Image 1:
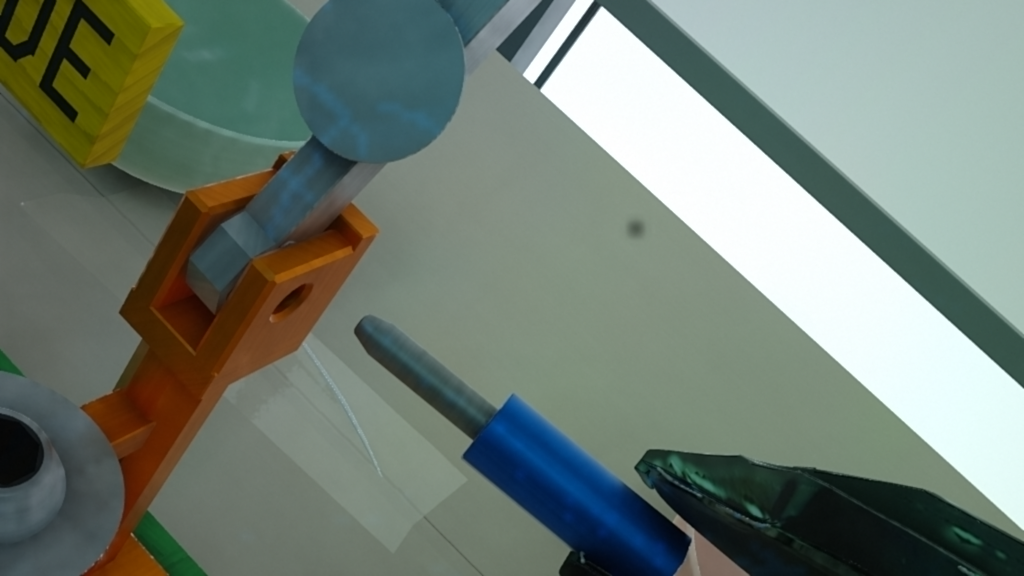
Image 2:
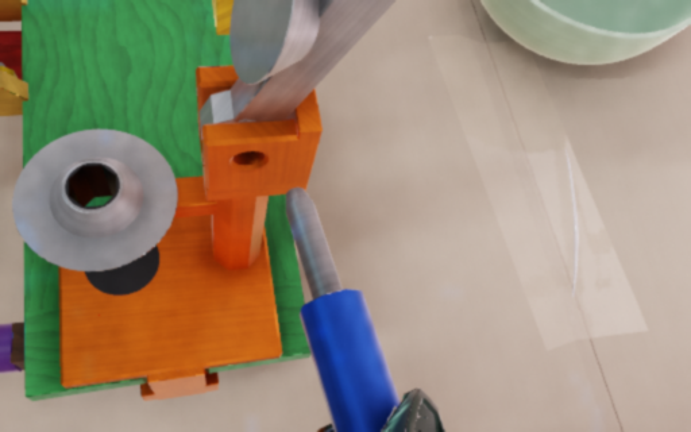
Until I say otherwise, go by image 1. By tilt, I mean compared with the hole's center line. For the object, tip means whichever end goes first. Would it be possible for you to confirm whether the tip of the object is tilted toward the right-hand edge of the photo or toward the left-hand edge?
It is tilted toward the left-hand edge.

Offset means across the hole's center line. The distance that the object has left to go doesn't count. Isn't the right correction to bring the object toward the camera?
Yes

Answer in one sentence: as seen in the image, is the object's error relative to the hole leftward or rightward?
Its error is rightward.

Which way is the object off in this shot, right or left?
It's off to the right.

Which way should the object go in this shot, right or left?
It should go left.

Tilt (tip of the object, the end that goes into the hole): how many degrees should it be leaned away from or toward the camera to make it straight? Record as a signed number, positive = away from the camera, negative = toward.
4°

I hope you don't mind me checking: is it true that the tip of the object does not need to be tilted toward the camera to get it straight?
Yes
